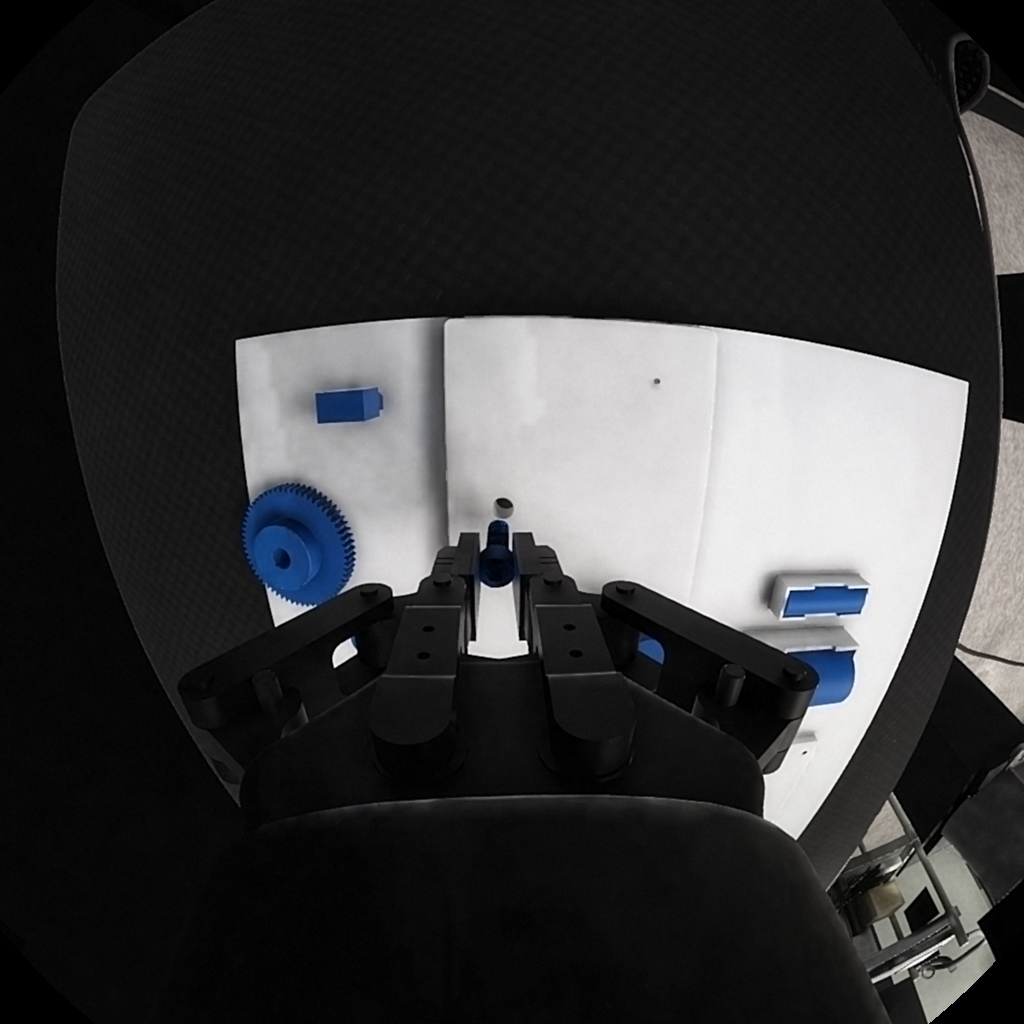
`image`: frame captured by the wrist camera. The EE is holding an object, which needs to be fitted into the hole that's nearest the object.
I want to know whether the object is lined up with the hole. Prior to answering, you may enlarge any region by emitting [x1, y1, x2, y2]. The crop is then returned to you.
[460, 460, 580, 580]
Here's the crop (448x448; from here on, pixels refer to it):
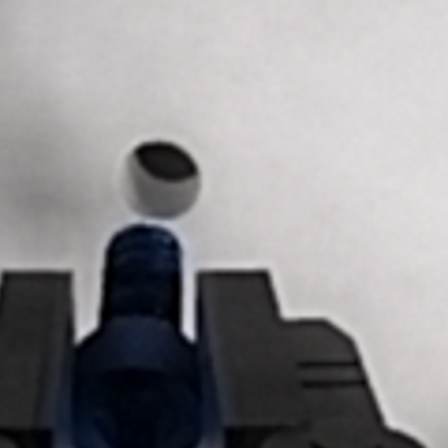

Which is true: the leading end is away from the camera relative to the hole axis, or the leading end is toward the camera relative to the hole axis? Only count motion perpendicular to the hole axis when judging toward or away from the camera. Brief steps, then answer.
Leading end at [144, 255], hole at [158, 180]
Gap along the axis ≈ 11.0 mm
Pushed straight in, it lands at [156, 220]
Its miss has a component of 37.6 px away from the camera
Scale that way ≈ 8.71 px/mm
Offset = 37.6 / 8.71 = 4.3 mm
So: away

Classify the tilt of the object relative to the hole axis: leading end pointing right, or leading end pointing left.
left

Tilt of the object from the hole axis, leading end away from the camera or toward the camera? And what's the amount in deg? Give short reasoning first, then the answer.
Leading end at [144, 255]
20 mm back along its center line: [137, 370]
If it were straight, that would be at [116, 329]
The difference has a component of 32.9 px away from the camera
At about 9.86 px/mm, that's 32.9 / 9.86 = 3.3 mm
Its rear end leans asin(3.3 / 20) = 9° that way, so its leading end points toward the camera
So: 9 deg toward
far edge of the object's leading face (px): [130, 287]
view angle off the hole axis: 19 deg
